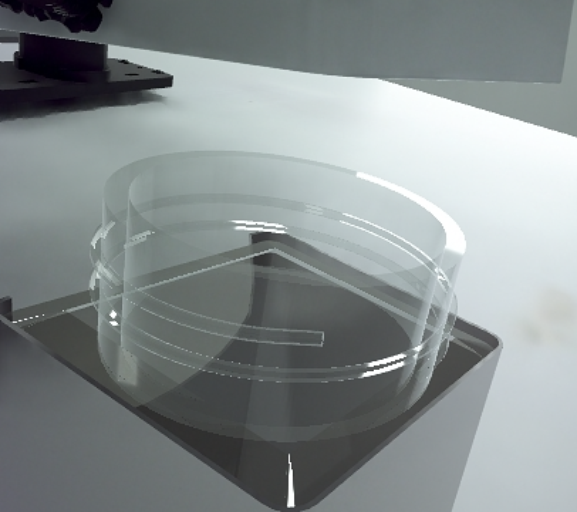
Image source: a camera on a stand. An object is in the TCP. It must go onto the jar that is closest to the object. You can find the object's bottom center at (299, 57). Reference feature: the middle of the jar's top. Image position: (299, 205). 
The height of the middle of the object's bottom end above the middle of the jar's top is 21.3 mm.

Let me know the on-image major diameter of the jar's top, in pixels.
368 px
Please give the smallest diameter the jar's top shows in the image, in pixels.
124 px
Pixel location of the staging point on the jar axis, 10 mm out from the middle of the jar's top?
(309, 142)
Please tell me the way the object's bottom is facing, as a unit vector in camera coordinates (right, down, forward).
[-0.11, 0.95, 0.30]
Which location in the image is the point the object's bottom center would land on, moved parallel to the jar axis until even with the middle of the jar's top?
(278, 199)
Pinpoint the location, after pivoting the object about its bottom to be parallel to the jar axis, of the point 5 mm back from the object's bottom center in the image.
(305, 20)
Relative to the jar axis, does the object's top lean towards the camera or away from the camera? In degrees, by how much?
away, 5.8°
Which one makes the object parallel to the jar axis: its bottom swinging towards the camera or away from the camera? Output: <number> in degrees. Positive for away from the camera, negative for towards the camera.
5.8
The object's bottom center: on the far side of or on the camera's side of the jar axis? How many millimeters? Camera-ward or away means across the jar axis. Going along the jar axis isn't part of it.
far side, 1 mm
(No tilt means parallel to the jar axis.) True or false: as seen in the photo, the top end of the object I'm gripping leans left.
True
